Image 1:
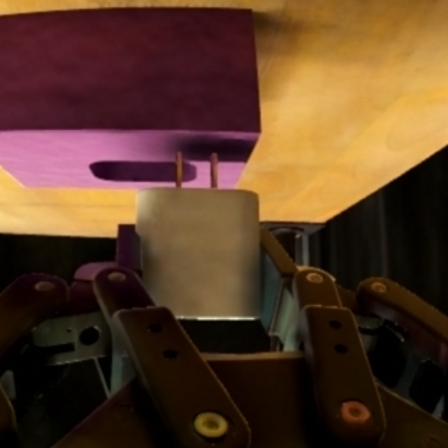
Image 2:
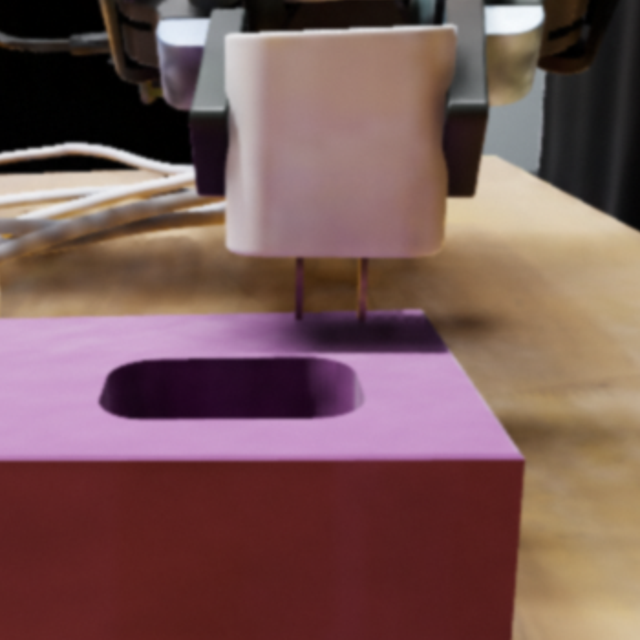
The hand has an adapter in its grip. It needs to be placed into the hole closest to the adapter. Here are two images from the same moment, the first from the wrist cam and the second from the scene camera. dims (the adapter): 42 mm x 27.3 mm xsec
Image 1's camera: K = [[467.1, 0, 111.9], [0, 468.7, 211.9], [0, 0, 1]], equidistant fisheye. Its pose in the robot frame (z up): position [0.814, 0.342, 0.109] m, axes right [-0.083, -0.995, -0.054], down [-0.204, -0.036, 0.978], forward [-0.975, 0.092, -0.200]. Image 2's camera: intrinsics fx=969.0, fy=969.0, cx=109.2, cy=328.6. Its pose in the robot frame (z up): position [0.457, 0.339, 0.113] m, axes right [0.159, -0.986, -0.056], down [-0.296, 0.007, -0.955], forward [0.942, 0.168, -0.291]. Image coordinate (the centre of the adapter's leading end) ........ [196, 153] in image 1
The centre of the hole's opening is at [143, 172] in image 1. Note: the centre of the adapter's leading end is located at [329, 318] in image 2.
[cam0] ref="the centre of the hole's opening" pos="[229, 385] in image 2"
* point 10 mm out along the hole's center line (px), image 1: [143, 195]
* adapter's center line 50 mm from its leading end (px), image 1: [195, 295]
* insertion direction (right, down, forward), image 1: [0.05, -0.98, 0.20]
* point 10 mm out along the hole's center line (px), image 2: [228, 332]
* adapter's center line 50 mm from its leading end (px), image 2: [336, 70]
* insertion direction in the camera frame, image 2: [0.06, 0.96, 0.29]
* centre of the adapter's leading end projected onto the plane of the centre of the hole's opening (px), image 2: [329, 329]
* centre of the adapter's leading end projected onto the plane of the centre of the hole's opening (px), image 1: [196, 147]

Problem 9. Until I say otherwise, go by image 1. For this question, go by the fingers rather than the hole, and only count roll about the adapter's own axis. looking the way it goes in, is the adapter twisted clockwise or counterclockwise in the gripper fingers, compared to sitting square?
counterclockwise

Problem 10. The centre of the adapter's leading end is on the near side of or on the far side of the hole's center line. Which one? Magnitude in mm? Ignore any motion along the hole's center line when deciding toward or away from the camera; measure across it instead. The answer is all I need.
near side, 33.2 mm

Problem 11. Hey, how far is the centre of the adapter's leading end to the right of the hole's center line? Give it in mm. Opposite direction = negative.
20.2

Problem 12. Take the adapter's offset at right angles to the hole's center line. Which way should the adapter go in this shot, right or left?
It should go left.

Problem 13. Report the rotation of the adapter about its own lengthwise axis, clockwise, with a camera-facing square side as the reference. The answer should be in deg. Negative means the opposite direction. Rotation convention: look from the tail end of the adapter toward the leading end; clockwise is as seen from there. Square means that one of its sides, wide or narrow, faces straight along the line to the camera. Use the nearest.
7

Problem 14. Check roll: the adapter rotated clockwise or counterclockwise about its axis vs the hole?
clockwise

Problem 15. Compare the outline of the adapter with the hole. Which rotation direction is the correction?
Counterclockwise

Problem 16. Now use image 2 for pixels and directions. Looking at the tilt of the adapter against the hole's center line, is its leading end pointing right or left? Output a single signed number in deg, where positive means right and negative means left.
-1
